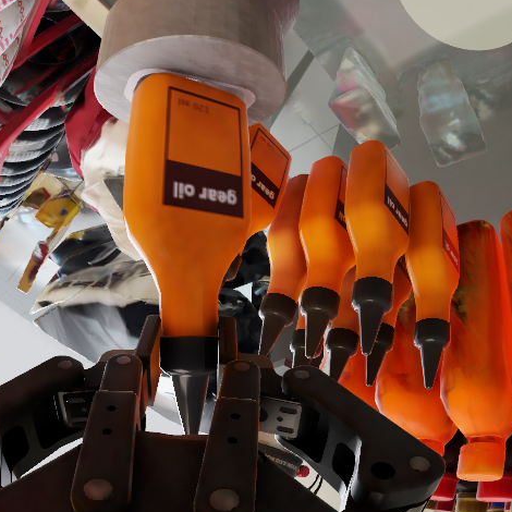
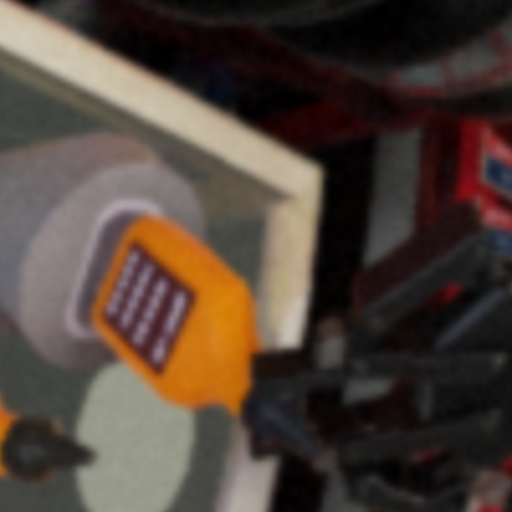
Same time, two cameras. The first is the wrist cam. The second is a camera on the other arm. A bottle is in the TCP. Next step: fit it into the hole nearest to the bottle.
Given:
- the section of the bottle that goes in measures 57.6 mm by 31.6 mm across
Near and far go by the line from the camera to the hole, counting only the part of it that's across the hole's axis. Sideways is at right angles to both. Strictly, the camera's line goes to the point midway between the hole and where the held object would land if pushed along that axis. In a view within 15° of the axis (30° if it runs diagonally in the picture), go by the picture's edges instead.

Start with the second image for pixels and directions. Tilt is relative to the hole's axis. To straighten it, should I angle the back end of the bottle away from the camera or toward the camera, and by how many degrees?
Toward the camera, 3.3 degrees
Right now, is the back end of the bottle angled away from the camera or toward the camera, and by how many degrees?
Away from the camera, 3.3 degrees
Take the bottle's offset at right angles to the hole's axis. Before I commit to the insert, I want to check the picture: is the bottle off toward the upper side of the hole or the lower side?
It's off toward the upper side in the picture.
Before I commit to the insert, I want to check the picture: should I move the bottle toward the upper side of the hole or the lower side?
Move it toward the lower side in the picture.
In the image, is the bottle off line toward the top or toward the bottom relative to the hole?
Toward the top
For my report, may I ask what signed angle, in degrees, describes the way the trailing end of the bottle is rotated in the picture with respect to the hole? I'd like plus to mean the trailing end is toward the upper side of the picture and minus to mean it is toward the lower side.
+3.5°
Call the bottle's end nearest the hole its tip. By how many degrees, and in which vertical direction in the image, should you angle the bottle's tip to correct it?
3.5° up
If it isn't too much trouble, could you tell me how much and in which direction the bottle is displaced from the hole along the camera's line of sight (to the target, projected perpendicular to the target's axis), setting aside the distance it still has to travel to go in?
4.2 mm away from the camera
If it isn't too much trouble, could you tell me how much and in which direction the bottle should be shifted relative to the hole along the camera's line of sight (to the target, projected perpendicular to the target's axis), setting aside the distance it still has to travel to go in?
4.2 mm toward the camera
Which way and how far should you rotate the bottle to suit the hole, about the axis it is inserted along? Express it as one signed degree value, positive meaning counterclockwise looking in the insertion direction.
+7.5°
